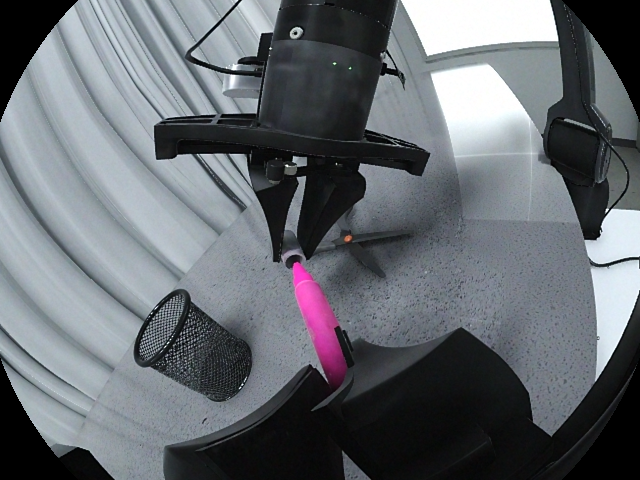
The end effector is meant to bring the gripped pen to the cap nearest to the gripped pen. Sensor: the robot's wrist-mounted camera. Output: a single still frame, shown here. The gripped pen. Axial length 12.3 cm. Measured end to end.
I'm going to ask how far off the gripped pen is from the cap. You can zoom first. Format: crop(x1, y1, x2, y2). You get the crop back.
crop(240, 210, 340, 310)
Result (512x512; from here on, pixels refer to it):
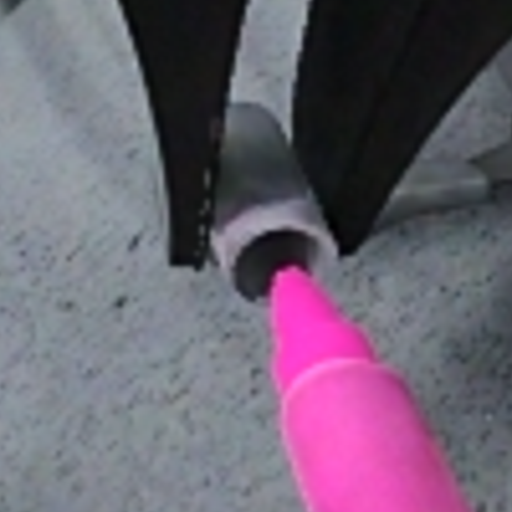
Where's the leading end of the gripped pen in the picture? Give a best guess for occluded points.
(286, 271)
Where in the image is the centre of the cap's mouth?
(279, 268)
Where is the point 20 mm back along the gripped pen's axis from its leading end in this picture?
(329, 377)
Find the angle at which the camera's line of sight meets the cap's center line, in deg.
38
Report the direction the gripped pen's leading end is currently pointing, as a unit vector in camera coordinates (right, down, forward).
[-0.32, -0.52, 0.79]
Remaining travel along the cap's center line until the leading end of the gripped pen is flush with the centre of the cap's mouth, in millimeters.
4.0 mm
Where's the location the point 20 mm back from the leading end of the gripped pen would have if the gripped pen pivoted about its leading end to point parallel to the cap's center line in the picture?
(327, 373)
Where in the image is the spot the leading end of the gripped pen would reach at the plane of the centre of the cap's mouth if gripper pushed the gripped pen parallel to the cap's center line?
(278, 253)
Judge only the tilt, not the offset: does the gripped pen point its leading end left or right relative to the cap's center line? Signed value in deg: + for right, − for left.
0
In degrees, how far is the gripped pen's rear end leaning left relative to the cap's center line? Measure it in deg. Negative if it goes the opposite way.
0
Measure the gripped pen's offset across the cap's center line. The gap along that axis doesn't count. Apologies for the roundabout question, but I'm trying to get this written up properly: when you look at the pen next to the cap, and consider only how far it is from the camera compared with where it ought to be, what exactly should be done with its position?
Move it farther from the camera
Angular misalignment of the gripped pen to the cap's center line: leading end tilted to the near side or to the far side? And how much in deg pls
2° to the near side
